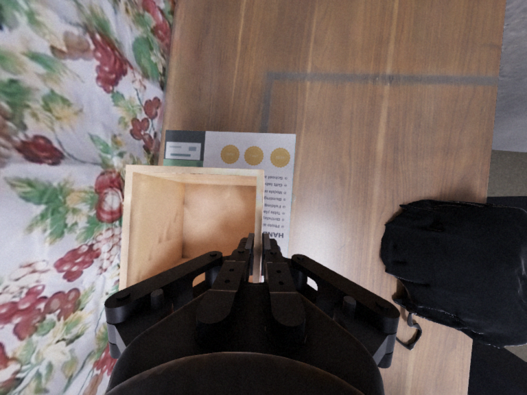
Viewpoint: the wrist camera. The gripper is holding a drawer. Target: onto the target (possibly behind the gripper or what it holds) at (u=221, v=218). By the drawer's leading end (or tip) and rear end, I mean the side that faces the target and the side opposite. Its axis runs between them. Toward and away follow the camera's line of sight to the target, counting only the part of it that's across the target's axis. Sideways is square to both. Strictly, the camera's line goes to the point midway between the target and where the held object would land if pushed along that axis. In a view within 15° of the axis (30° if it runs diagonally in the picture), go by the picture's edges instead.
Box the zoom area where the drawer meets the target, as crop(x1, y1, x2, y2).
crop(50, 70, 370, 390)
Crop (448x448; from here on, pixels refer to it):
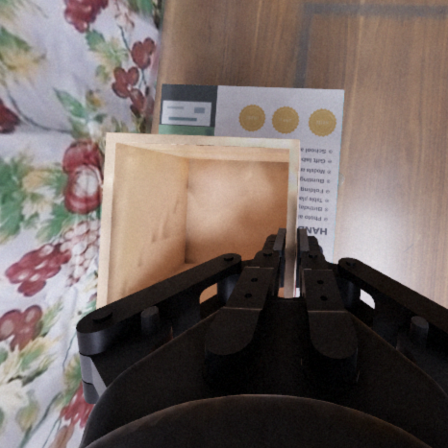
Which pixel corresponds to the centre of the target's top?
(240, 208)
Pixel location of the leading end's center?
(239, 217)
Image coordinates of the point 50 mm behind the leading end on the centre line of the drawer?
(221, 227)
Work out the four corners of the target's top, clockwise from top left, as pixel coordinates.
(161, 83), (344, 89), (327, 344), (143, 319)
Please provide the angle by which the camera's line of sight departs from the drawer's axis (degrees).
17°
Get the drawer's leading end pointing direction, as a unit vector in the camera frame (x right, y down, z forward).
[0.01, 0.02, 1.00]
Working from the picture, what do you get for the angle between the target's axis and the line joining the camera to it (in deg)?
21°
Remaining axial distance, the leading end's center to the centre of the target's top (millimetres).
Can't tell exactly at this size: roughly 15 to 43 mm. A closer look would settle it.
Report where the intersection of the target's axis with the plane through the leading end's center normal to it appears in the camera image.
(227, 212)
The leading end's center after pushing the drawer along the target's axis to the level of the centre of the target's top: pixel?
(251, 212)
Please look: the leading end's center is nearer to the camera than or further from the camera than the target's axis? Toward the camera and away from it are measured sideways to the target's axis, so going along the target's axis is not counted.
nearer
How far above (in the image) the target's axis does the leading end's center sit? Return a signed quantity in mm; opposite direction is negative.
-8.4
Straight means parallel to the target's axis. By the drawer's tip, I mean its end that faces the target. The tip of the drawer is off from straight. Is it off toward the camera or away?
away
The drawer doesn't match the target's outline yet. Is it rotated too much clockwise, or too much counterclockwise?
It's rotated too much counterclockwise.
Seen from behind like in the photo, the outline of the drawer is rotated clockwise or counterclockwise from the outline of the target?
counterclockwise
